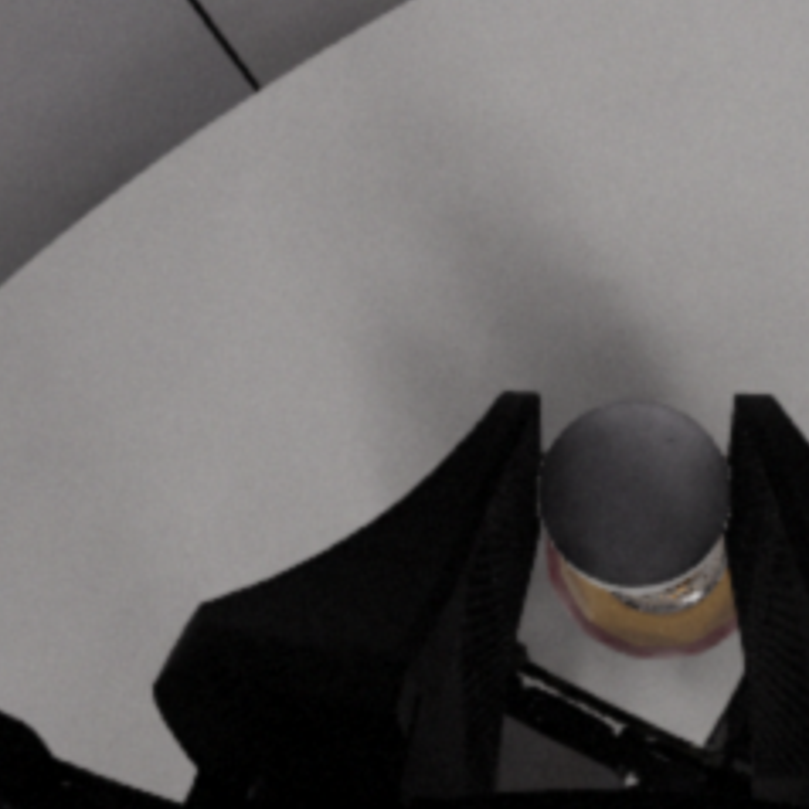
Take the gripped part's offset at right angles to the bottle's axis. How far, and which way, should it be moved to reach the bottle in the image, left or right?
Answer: 4 mm right
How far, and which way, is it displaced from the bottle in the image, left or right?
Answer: 4 mm left
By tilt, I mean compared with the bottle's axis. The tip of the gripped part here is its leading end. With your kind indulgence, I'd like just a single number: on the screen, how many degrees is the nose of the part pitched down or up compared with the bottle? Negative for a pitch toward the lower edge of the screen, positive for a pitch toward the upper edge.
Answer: -8°
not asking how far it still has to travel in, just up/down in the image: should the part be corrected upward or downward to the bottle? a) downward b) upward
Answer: a
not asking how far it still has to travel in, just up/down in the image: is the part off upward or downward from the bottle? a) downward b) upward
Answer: b
